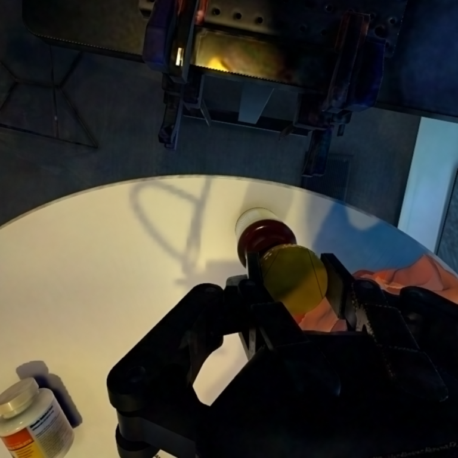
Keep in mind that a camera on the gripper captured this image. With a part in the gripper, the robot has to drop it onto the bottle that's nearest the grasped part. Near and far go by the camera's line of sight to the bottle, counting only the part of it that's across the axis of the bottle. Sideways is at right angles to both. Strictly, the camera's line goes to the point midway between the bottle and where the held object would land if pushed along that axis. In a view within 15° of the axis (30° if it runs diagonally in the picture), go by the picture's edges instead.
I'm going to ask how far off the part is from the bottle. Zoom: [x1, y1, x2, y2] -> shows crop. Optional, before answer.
[210, 210, 330, 330]
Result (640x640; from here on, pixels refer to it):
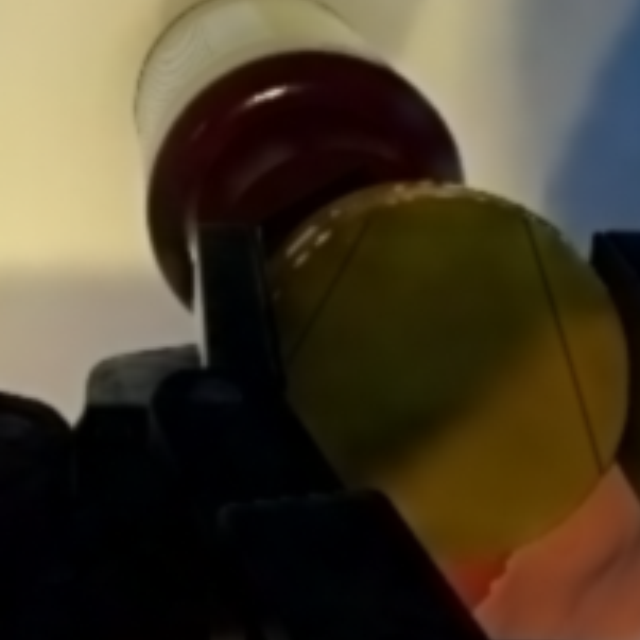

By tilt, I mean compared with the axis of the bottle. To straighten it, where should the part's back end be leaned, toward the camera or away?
It should be leaned away from the camera.

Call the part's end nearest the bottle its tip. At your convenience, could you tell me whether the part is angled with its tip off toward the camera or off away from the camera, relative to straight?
Away

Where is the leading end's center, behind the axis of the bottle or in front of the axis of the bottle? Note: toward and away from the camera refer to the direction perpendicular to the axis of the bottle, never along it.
Behind

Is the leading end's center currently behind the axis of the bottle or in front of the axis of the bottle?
Behind

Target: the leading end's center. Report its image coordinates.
[414, 351]

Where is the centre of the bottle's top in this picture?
[335, 265]

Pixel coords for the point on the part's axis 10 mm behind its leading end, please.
[433, 371]

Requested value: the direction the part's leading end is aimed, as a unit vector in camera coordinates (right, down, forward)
[0.01, -0.04, 1.00]

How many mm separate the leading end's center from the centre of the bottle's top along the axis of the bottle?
29.2 mm

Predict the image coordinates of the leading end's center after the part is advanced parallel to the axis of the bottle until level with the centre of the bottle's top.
[368, 269]

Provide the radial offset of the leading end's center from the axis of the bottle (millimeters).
4.6
